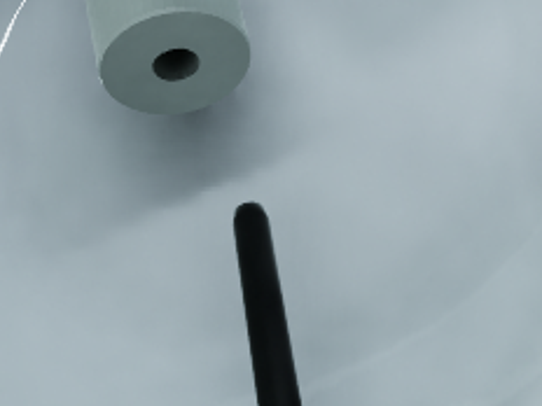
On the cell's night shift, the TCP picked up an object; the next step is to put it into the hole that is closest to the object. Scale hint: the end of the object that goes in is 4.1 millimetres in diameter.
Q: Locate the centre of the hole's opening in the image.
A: [176, 64]
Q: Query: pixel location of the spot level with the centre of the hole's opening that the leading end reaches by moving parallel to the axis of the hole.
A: [213, 57]
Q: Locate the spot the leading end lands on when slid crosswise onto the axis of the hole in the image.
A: [208, 215]
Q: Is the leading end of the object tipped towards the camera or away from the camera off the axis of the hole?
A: towards
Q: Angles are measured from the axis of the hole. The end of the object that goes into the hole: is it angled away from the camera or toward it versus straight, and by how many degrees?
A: Toward the camera, 3°
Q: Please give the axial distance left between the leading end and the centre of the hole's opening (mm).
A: 20.7 mm
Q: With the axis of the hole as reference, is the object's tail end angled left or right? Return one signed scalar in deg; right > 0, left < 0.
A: -3
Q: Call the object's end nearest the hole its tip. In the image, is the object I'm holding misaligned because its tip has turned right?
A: Yes
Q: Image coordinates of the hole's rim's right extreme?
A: [199, 60]
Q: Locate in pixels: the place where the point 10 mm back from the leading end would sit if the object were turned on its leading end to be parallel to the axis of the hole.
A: [267, 285]
